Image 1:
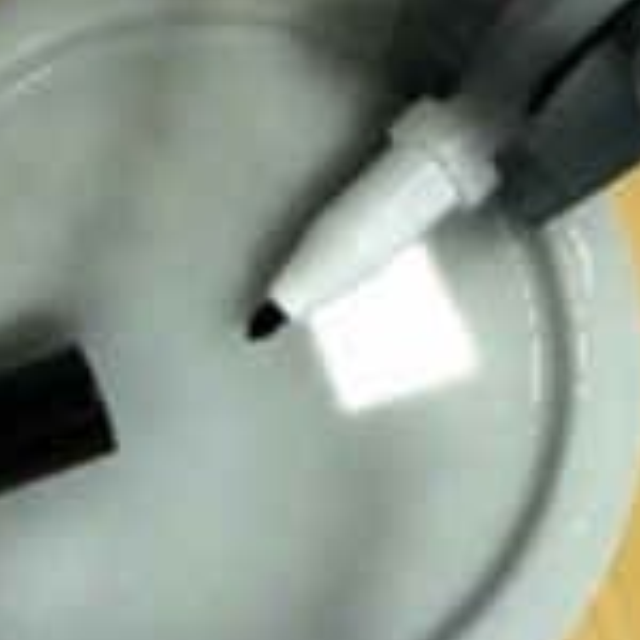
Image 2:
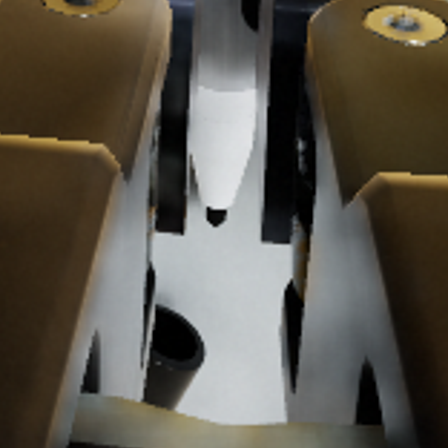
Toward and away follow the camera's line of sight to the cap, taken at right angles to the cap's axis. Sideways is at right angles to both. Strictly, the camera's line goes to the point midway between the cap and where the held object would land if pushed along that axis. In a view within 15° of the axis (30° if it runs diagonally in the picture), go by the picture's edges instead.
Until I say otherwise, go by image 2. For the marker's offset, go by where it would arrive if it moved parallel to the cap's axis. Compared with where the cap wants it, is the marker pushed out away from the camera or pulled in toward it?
Pushed out
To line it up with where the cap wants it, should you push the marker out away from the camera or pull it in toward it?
Pull in
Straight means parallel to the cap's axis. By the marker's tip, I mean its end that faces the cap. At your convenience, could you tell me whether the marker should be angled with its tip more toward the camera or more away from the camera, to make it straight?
Toward
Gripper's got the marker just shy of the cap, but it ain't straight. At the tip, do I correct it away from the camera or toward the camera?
Toward
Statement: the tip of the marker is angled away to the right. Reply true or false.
true
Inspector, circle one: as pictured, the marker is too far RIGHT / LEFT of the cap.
Left
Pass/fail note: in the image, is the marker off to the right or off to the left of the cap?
Off to the left
